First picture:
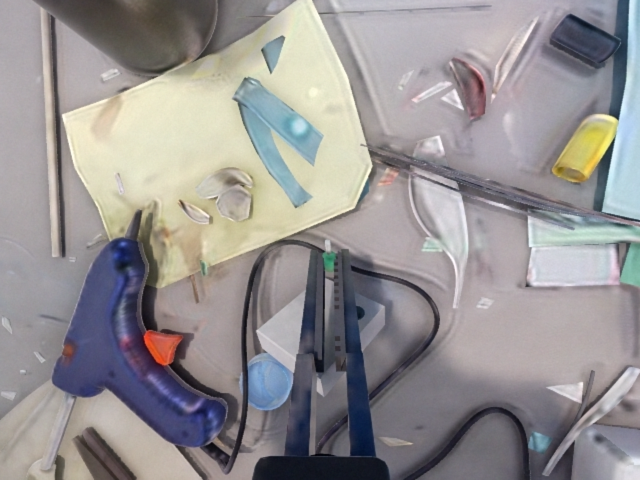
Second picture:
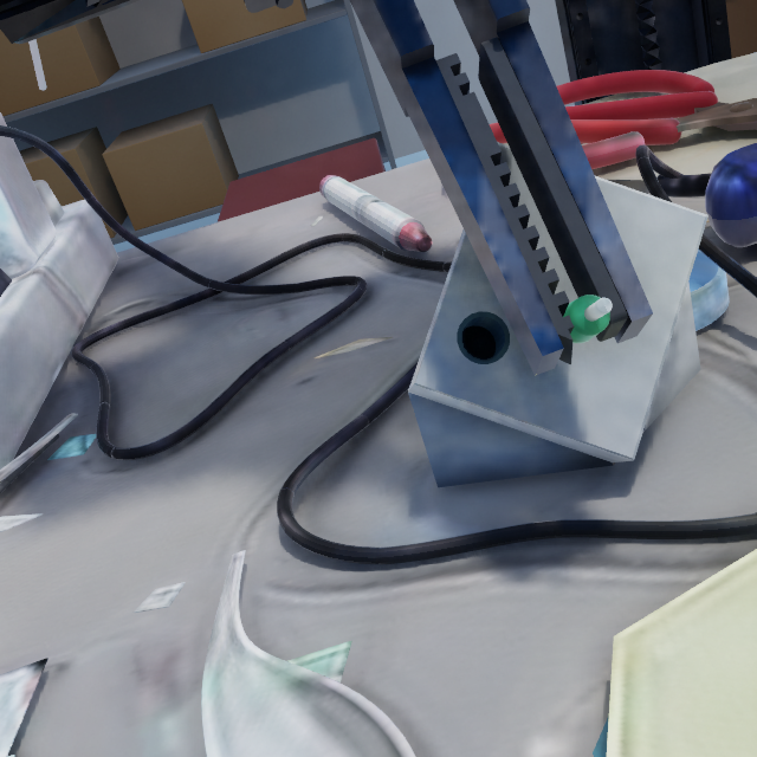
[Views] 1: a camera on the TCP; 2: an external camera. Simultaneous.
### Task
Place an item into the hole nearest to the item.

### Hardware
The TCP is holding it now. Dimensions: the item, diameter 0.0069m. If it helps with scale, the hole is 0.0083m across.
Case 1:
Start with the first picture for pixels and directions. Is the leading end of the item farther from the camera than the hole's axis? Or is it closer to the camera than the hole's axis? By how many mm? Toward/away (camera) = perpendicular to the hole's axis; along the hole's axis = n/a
Farther, 6.2 mm
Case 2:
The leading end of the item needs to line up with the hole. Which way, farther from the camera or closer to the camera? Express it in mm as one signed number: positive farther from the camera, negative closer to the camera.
-6.2
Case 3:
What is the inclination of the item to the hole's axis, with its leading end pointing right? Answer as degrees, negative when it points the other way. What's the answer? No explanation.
-1
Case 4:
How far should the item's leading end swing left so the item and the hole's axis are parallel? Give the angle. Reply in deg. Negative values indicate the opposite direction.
-1
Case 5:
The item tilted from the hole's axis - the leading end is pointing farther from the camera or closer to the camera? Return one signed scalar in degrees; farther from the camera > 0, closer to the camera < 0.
-1
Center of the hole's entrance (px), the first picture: (354, 312)
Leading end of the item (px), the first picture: (330, 268)
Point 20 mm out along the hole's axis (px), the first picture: (352, 284)
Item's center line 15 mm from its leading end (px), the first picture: (327, 243)
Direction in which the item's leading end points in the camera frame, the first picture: [0.10, 0.84, 0.53]
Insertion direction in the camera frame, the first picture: [0.13, 0.83, 0.54]
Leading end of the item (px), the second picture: (577, 323)
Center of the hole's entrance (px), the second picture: (483, 337)
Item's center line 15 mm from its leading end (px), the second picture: (601, 307)
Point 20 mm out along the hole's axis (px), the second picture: (502, 318)
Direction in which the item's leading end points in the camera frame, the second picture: [-0.03, 0.10, 0.99]
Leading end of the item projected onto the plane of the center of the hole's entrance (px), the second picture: (541, 347)
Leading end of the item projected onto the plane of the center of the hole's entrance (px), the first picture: (335, 306)
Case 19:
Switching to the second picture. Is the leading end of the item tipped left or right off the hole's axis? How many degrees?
Right, 1°
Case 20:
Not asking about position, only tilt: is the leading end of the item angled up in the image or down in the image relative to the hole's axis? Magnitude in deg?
Up, 1°
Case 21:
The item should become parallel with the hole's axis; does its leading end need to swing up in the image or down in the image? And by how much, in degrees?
Down, 1°
